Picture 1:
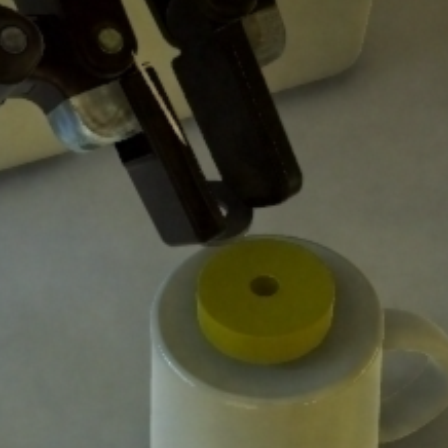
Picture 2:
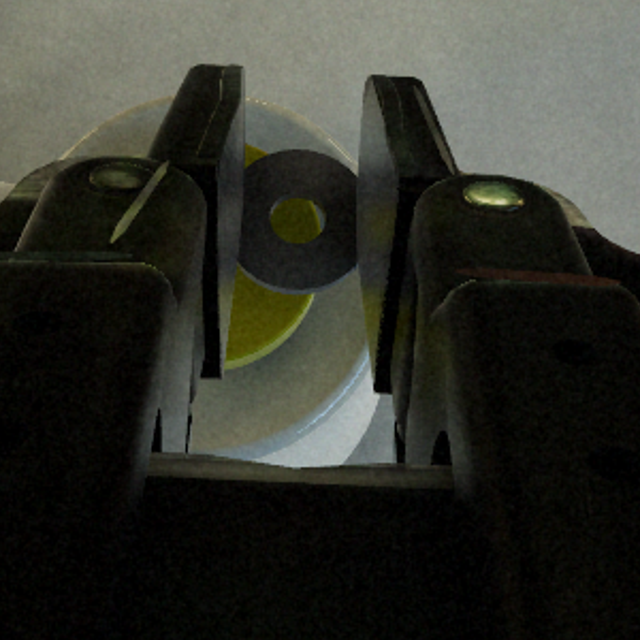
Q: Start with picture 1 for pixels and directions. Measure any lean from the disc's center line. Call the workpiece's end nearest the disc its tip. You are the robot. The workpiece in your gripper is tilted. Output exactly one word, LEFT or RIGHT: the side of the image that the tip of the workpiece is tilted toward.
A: LEFT

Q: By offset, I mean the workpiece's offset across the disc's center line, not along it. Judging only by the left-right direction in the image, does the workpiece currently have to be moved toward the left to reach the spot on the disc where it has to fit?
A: No

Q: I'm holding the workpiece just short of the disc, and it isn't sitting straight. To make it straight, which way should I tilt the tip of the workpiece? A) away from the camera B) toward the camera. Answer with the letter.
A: B

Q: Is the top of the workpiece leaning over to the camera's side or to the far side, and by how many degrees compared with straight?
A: To the camera's side, 5.6 degrees.

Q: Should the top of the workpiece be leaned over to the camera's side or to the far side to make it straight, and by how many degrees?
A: To the far side, 5.6 degrees.

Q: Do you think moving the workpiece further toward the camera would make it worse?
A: Yes

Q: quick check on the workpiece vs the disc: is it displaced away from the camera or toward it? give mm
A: toward the camera, 5.5 mm

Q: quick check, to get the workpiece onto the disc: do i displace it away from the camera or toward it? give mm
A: away from the camera, 5.5 mm
